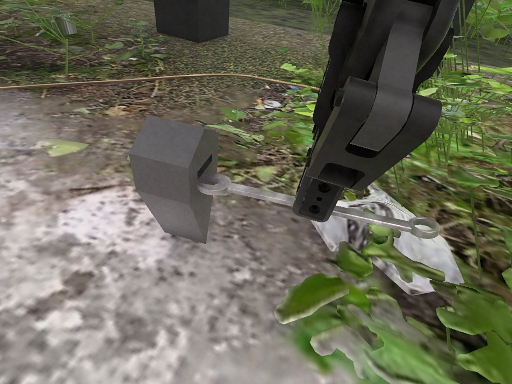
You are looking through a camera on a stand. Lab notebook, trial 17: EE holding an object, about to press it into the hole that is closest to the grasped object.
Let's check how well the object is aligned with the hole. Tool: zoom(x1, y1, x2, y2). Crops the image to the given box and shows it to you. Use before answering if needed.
zoom(140, 80, 310, 250)
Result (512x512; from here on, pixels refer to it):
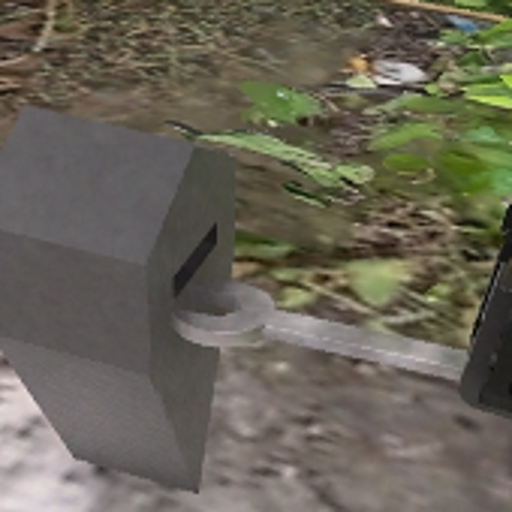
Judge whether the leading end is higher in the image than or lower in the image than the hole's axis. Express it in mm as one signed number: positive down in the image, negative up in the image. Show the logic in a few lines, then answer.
Leading end at (179, 303), hole at (196, 259)
Gap along the axis ≈ 2.1 mm
Pushed straight in, it lands at (171, 301)
Its miss has a component of 46.1 px down in the image
Scale that way ≈ 4.45 px/mm
Offset = 46.1 / 4.45 = 10.4 mm
=> +10.4
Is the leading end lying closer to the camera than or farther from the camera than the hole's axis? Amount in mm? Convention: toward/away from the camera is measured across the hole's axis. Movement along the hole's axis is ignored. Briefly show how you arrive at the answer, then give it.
Leading end at (179, 303), hole at (196, 259)
Gap along the axis ≈ 2.1 mm
Pushed straight in, it lands at (171, 301)
Its miss has a component of 14.4 px closer to the camera
Scale that way ≈ 1.51 px/mm
Offset = 14.4 / 1.51 = 9.5 mm
=> 9.5 mm closer
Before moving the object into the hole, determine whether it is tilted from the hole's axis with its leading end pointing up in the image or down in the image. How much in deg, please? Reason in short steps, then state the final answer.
Leading end at (179, 303)
50 mm back along its center line: (402, 352)
If it were straight, that would be at (400, 359)
The difference has a component of 7.2 px up in the image
At about 4.74 px/mm, that's 7.2 / 4.74 = 1.5 mm
Its rear end leans asin(1.5 / 50) = 2° that way, so its leading end points down in the image
=> 2° down
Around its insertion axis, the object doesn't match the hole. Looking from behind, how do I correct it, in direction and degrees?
Counter-clockwise by 8°
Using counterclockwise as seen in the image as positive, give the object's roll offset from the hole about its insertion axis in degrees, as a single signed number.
-8
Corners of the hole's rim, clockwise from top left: (217, 220), (217, 243), (173, 301), (172, 277)
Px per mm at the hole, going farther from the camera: 1.4
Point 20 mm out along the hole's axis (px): (278, 279)
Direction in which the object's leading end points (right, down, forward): [-0.97, -0.21, 0.15]
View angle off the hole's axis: 71°
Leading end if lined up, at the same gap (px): (204, 261)
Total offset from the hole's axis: 14.1 mm
